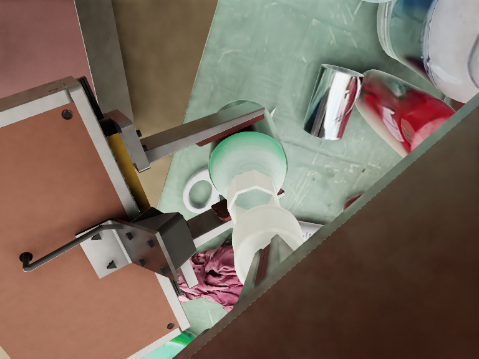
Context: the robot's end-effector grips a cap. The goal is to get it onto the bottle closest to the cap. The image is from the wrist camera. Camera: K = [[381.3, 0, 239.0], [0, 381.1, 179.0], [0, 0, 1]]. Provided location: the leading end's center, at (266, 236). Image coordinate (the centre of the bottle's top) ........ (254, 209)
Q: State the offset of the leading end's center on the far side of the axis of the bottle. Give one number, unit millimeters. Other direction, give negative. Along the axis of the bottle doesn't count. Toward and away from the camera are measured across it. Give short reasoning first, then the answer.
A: Leading end at (266, 236), bottle at (254, 209)
Gap along the axis ≈ 15.7 mm
Pushed straight on, it lands at (263, 217)
Its miss has a component of 9.5 px away from the camera
Scale that way ≈ 1.75 px/mm
Offset = 9.5 / 1.75 = 5.4 mm
=> 5.4
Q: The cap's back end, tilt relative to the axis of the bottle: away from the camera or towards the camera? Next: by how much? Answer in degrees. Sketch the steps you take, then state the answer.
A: Leading end at (266, 236)
10 mm back along its center line: (268, 245)
If it were straight, that would be at (269, 250)
The difference has a component of 4.4 px towards the camera
At about 1.88 px/mm, that's 4.4 / 1.88 = 2.3 mm
Its back end leans asin(2.3 / 10) = 13° that way, so its leading end points away from the camera
=> Towards, 13°
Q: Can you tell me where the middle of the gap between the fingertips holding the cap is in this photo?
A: (285, 265)
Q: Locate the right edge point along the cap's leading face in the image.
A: (300, 231)
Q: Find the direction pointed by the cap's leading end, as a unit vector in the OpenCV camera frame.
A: [-0.02, -0.24, 0.97]
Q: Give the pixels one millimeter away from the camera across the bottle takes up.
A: 1.8
